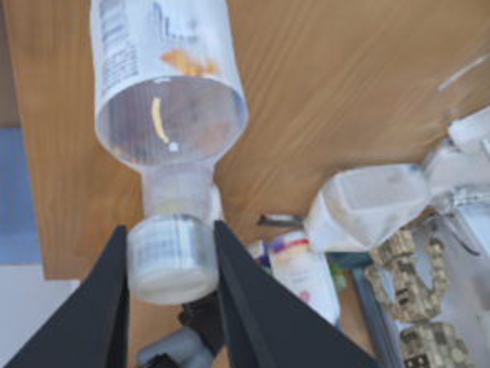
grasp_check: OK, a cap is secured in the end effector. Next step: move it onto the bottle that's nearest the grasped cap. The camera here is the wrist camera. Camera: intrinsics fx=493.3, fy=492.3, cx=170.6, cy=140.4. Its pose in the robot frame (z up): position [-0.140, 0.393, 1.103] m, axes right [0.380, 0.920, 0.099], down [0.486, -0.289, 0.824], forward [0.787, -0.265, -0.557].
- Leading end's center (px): (169, 233)
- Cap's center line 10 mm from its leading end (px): (171, 260)
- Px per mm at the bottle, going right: 2.9
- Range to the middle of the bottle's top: 17.2 cm
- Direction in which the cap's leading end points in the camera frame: [-0.09, -0.75, 0.66]
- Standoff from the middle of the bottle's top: 6.6 mm
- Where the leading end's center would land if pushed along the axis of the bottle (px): (167, 216)
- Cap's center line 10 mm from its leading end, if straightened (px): (172, 262)

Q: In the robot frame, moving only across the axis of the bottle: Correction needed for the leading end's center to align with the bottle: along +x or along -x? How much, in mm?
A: 0.9 mm +x

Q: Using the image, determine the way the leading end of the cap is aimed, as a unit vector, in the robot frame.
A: [0.12, -0.04, -0.99]

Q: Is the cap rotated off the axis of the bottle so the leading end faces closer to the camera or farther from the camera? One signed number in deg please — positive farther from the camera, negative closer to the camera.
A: 7

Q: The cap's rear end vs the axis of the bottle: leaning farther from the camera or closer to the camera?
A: Closer

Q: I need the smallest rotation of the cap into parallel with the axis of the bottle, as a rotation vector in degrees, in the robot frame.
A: [2, 7, 0]

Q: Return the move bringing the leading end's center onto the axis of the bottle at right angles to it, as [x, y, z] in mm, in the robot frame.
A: [0.9, 4.2, 0.0]
